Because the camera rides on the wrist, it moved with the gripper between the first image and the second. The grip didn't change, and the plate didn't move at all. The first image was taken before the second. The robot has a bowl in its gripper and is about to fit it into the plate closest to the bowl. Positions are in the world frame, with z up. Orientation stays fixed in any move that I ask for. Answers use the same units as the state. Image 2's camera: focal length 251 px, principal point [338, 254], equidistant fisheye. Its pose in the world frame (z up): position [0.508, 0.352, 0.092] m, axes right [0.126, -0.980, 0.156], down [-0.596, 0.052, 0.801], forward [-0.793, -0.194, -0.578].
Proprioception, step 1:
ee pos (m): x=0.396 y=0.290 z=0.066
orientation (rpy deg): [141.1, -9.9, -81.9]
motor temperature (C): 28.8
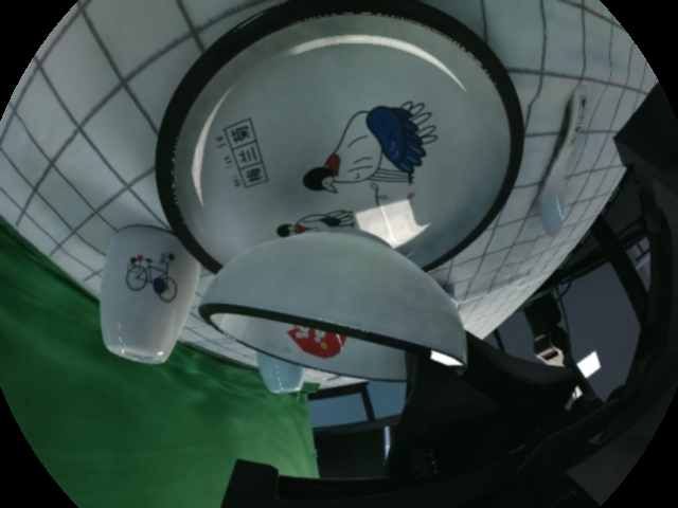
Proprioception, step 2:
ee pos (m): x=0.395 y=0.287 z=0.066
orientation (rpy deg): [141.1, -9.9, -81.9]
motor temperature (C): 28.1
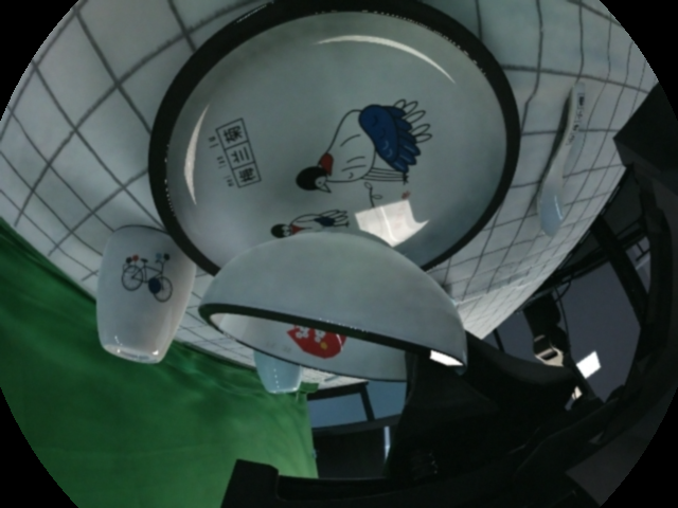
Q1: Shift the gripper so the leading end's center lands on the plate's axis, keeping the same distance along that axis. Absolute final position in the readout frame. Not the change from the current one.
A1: x=0.413 y=0.289 z=0.066
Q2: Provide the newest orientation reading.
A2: [141.1, -9.9, -81.9]
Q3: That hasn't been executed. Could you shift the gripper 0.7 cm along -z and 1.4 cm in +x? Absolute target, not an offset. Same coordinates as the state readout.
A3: x=0.409 y=0.287 z=0.059
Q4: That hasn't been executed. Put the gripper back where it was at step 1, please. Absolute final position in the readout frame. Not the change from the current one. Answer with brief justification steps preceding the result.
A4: Now at x=0.395 y=0.287 z=0.066
Move by x=0.001 y=0.003 z=0.000
x: 0.395 + 0.001 = 0.396
y: 0.287 + 0.003 = 0.290
z: 0.066 + 0.000 = 0.066
Answer: x=0.396 y=0.290 z=0.066
